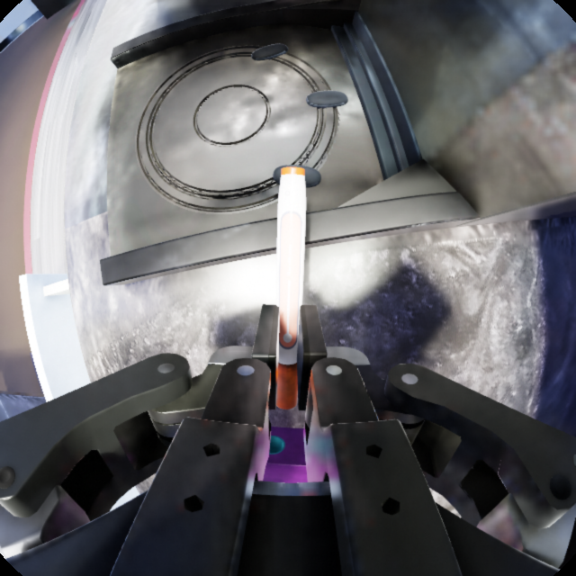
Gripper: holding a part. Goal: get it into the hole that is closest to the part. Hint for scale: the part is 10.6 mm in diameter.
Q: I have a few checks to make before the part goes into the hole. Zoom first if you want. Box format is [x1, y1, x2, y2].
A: [200, 300, 390, 490]
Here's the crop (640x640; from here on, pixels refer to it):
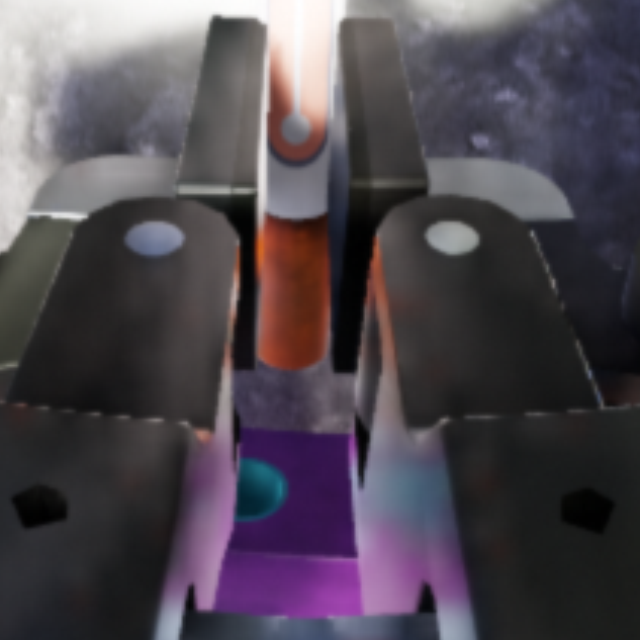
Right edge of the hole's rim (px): [282, 488]
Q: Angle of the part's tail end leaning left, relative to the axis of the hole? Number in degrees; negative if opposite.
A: -1
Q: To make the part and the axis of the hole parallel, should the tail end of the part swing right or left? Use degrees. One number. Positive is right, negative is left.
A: -1
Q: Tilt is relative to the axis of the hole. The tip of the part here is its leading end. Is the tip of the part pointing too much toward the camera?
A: No
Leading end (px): [290, 346]
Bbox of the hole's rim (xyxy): [202, 461, 282, 517]
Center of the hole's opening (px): [242, 488]
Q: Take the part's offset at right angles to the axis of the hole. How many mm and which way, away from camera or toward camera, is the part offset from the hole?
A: 3.7 mm away from the camera.
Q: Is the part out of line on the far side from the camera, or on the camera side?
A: On the far side from the camera, 3.7 mm.
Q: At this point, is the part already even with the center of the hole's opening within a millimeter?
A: No
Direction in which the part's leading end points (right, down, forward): [-0.03, 0.96, 0.28]
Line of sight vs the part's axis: 50 degrees
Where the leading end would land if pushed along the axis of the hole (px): [289, 470]
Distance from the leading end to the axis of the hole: 7.9 mm
